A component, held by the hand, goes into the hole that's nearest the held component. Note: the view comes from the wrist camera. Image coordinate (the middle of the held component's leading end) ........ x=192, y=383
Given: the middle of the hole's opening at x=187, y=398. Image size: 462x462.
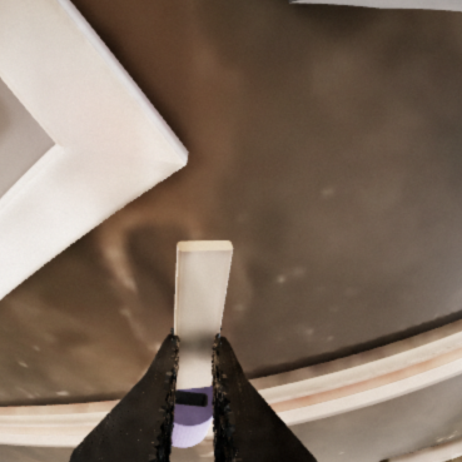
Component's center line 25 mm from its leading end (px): x=194, y=352
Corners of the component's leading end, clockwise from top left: x=172, y=380, x=209, y=376, x=211, y=386, x=174, y=389
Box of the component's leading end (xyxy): [172, 376, 211, 389]
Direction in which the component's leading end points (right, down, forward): [-0.12, 0.82, 0.56]
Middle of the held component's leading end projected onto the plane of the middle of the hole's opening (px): x=187, y=402

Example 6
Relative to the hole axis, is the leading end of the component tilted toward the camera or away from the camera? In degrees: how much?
0 deg

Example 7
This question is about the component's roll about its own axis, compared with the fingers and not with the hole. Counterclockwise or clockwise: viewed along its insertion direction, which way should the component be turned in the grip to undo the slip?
It should be turned clockwise in the grip.

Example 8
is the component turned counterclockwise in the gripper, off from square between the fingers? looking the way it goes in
yes

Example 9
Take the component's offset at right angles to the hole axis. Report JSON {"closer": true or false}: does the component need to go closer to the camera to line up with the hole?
{"closer": false}

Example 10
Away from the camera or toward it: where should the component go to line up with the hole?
Away from it

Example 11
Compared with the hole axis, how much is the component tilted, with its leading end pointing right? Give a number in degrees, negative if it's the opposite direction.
5

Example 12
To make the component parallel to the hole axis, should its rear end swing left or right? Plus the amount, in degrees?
5 deg right

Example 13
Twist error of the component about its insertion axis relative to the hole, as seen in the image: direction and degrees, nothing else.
counterclockwise 11°
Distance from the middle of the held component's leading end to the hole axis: 2.8 mm
